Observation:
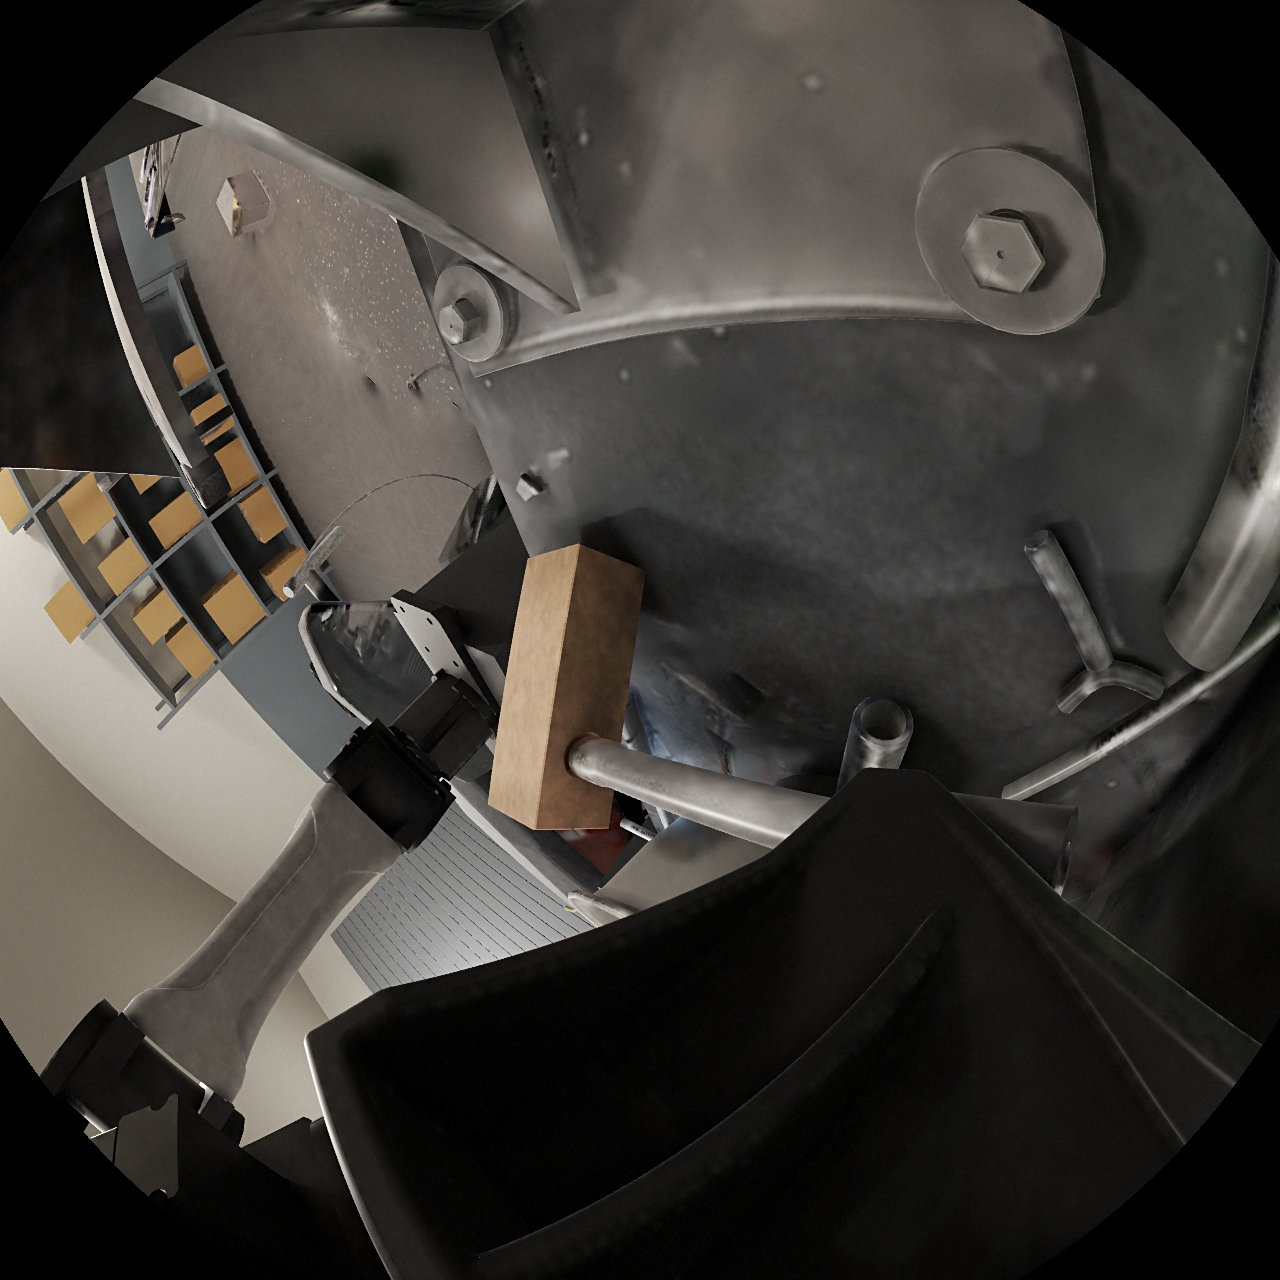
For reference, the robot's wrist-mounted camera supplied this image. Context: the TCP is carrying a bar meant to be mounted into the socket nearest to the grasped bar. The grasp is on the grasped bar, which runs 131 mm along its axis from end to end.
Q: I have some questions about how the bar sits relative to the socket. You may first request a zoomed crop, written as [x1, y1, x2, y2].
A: [510, 660, 710, 860]
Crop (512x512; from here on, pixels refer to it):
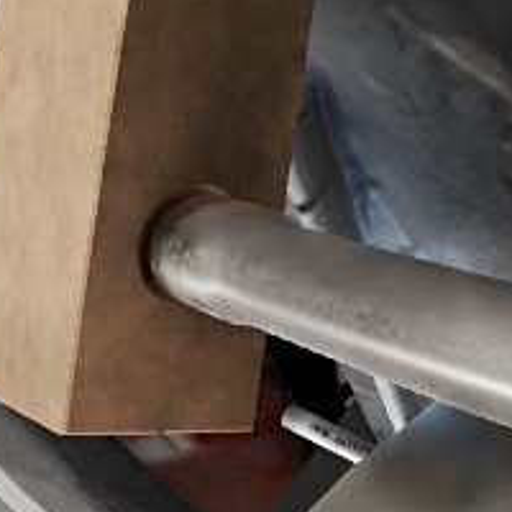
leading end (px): [201, 246]
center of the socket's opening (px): [191, 243]
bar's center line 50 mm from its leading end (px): [457, 329]
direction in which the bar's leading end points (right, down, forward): [-0.54, 0.04, 0.84]
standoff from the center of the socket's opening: 2.1 mm
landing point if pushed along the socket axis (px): [190, 244]
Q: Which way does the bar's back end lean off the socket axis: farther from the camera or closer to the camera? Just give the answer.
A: closer
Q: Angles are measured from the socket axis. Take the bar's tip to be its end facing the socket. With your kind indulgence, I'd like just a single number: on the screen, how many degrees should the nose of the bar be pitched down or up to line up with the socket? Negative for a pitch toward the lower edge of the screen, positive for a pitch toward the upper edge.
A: -2°
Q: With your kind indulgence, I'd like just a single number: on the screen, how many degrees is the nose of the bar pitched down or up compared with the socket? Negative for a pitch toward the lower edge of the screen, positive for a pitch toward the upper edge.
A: +2°
